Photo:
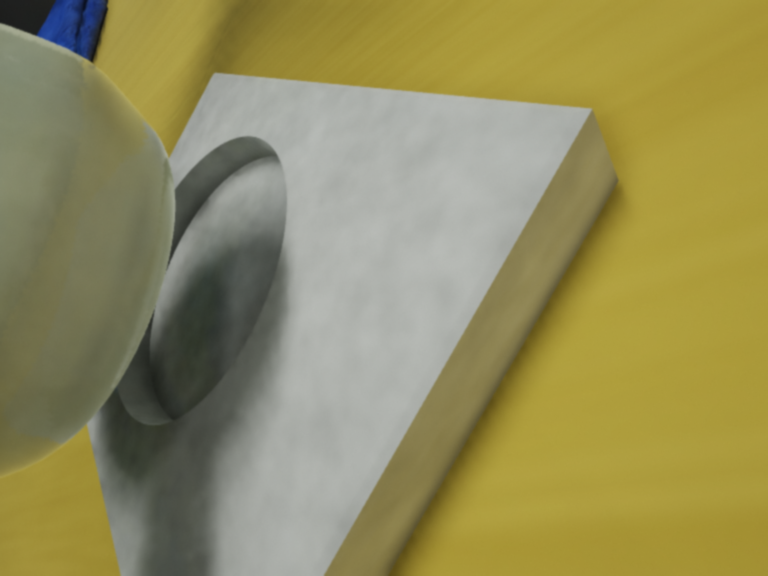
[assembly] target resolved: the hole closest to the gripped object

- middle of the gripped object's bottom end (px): (102, 287)
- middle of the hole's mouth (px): (187, 269)
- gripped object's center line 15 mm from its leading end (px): (20, 267)
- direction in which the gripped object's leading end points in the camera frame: [0.59, 0.28, 0.76]
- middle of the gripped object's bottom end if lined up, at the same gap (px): (111, 242)
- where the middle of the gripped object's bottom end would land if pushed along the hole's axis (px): (184, 309)
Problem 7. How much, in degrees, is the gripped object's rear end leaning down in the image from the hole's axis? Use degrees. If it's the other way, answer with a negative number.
1
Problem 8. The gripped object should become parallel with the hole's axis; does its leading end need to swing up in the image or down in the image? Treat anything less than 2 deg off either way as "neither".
neither
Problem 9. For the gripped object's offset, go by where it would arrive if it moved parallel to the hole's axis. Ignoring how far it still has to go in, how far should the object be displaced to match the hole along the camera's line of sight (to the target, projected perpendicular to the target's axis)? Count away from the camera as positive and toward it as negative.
+7 mm
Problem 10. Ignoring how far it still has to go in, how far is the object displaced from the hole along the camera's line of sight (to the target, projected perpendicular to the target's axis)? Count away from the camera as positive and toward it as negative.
-7 mm
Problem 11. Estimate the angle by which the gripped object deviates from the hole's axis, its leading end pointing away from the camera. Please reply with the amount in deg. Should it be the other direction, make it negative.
1
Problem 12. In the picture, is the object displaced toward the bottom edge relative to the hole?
Yes
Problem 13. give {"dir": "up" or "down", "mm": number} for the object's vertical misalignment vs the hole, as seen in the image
{"dir": "down", "mm": 11}
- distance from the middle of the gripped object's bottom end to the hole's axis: 0.013 m
